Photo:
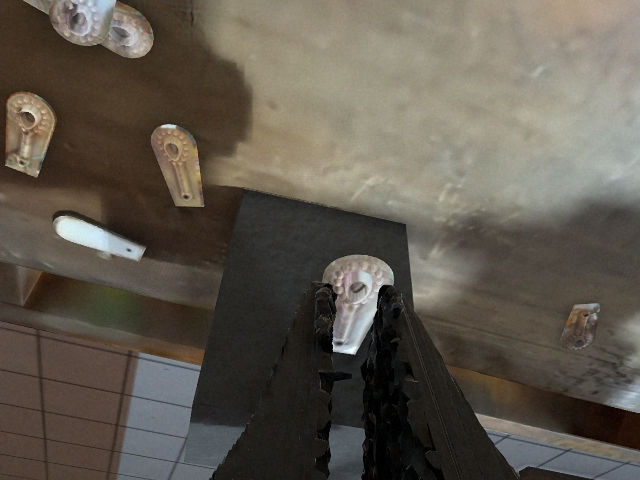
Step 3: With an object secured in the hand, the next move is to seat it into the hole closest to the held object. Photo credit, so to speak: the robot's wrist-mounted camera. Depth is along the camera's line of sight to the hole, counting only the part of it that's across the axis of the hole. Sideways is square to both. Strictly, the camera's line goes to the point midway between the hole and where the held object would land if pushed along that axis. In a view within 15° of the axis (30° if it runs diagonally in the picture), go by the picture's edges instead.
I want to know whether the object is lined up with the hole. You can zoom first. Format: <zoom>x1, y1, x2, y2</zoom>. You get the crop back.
<zoom>210, 190, 450, 430</zoom>
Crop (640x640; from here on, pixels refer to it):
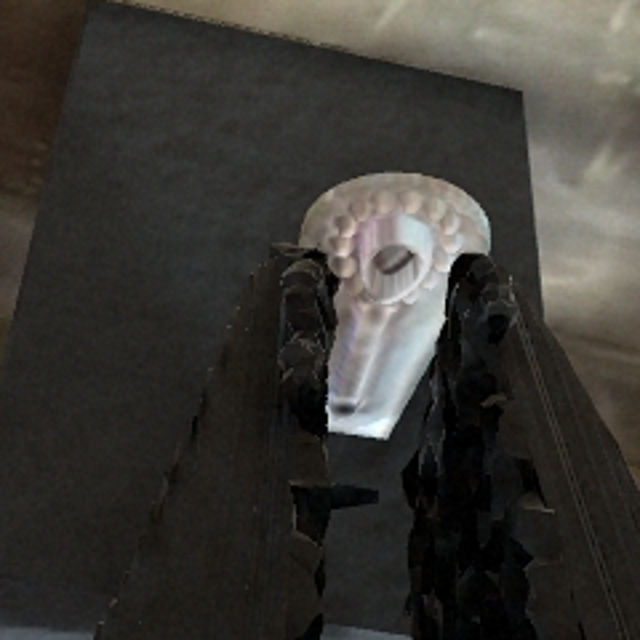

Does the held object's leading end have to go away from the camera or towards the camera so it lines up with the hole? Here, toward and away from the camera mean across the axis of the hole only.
Away

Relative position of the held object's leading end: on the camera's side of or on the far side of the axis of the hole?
Camera's side

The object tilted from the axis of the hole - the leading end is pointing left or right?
Right

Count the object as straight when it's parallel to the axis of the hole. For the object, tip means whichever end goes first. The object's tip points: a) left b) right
b
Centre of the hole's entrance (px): (307, 494)
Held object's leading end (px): (331, 427)
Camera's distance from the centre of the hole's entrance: 11.8 cm
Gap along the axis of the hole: 0.013 m
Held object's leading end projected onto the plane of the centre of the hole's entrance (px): (289, 511)
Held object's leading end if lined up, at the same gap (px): (350, 409)
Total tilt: 5 degrees
